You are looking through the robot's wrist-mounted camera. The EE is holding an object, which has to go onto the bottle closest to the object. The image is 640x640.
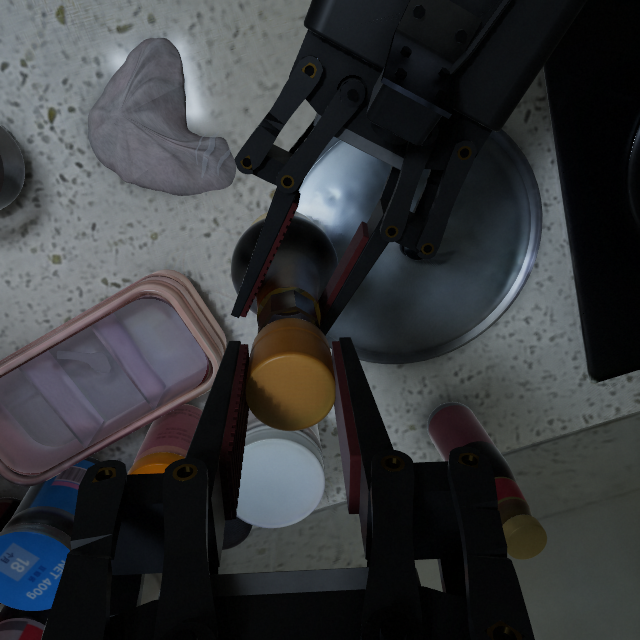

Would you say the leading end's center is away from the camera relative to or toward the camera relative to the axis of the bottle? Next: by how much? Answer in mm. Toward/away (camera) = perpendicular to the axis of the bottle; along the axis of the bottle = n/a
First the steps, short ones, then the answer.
Leading end at [290, 353], bottle at [290, 338]
Gap along the axis ≈ 7.4 mm
Pushed straight on, it lands at [290, 347]
Its miss has a component of 9.0 px away from the camera
Scale that way ≈ 2.17 px/mm
Offset = 9.0 / 2.17 = 4.1 mm
Answer: away, 4.1 mm
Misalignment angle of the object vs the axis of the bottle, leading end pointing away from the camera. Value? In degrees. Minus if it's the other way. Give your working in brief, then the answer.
Leading end at [290, 353]
30 mm back along its center line: [291, 391]
If it were straight, that would be at [292, 383]
The difference has a component of 8.2 px away from the camera
At about 2.49 px/mm, that's 8.2 / 2.49 = 3.3 mm
Its tail end leans asin(3.3 / 30) = 6° that way, so its leading end points toward the camera
Answer: -6
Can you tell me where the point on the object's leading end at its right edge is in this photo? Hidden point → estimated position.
[330, 350]
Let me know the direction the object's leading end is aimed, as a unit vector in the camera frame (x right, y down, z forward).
[-0.05, -0.41, 0.91]
